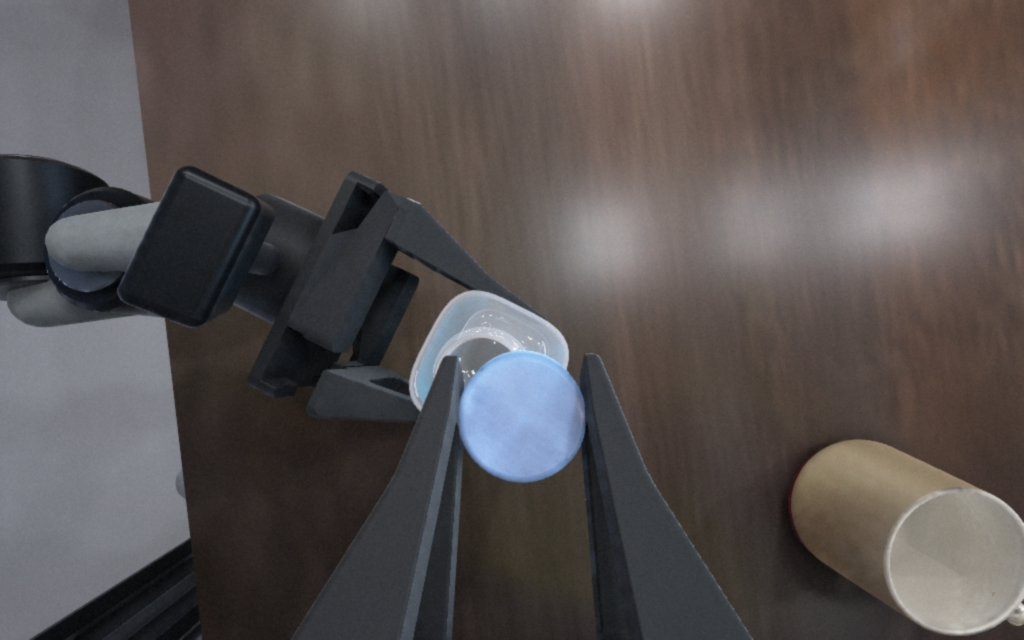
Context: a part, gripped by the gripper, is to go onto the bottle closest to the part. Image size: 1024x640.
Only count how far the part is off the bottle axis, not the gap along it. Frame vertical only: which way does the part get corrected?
Toward the top
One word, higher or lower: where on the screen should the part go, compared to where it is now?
higher
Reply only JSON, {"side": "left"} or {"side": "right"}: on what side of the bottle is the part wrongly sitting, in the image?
{"side": "right"}
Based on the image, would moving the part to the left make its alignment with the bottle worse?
No
